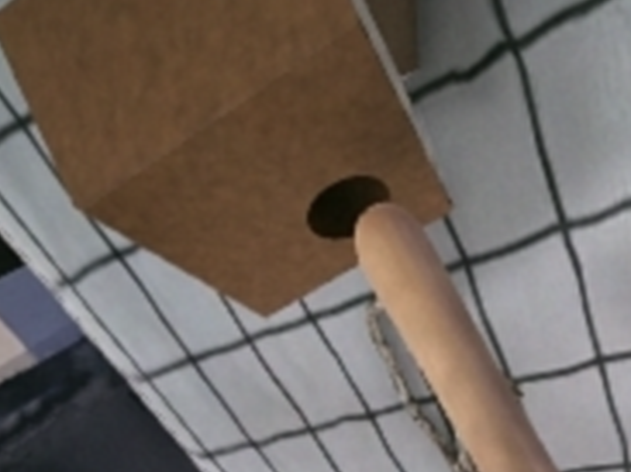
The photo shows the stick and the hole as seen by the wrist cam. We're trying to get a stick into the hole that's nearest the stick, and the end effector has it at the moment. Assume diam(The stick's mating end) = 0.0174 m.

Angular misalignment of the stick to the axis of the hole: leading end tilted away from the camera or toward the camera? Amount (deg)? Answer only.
Away, 11 degrees

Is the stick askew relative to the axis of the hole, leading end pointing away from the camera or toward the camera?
Away

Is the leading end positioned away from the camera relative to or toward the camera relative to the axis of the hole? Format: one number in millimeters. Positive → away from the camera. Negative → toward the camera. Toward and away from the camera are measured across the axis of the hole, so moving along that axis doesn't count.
-14.2

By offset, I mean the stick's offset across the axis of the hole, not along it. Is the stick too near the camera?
Yes

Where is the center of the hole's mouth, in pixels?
(349, 209)

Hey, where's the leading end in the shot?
(379, 225)

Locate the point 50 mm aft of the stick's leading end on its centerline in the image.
(477, 398)

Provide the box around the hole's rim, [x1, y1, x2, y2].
[306, 175, 390, 239]

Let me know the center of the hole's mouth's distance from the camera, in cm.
19.3 cm

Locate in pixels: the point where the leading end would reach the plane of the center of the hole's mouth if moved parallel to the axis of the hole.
(354, 165)

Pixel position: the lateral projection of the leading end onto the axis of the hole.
(372, 263)
